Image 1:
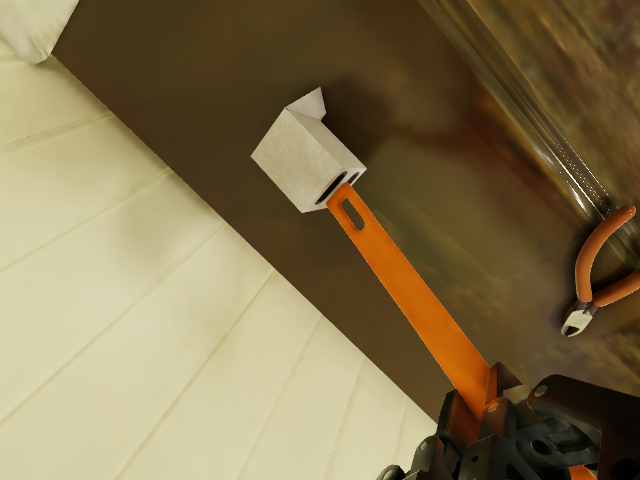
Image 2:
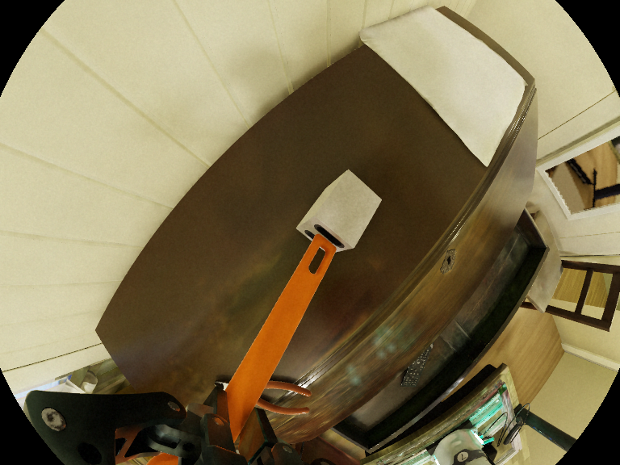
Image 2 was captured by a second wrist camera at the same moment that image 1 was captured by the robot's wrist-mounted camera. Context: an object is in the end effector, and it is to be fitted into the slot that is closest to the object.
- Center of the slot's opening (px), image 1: (331, 188)
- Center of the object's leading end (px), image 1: (335, 192)
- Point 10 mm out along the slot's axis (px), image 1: (341, 199)
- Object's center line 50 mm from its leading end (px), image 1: (378, 250)
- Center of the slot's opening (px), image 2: (329, 236)
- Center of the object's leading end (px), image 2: (326, 240)
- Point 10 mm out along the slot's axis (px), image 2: (322, 246)
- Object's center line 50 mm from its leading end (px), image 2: (300, 291)
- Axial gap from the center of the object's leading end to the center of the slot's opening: 4.3 mm
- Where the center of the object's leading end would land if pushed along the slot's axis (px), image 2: (329, 236)
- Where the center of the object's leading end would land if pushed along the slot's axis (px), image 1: (331, 187)
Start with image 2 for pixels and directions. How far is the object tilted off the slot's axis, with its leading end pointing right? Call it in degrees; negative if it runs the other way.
-5
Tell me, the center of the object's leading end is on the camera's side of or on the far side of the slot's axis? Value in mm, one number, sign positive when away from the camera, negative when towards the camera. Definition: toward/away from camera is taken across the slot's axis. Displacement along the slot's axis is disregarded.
0.0
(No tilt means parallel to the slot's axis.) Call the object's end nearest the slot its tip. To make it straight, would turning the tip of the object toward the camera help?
Yes
